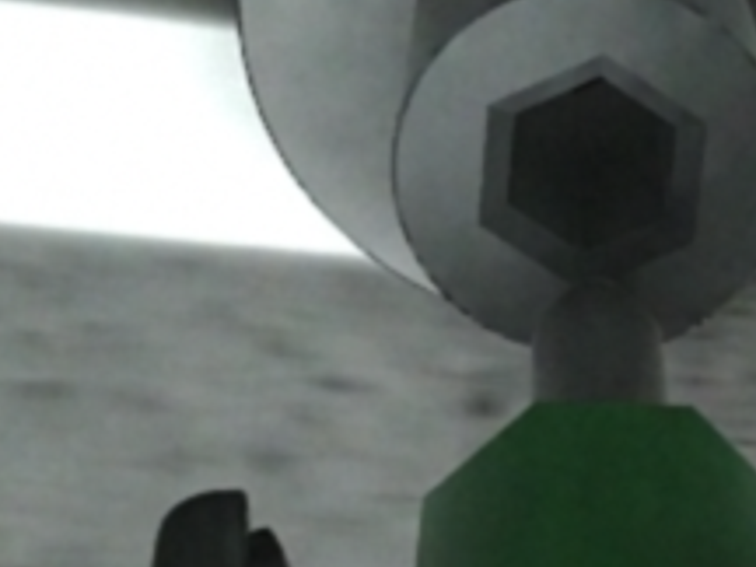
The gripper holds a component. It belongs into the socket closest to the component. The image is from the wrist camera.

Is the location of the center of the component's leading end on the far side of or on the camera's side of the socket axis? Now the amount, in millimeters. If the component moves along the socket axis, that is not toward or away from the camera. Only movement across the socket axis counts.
far side, 7.1 mm
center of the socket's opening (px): (592, 175)
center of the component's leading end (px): (595, 300)
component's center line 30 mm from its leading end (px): (605, 546)
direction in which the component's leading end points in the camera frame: [-0.08, -0.37, 0.93]
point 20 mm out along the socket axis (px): (602, 310)
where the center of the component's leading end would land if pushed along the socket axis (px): (595, 294)
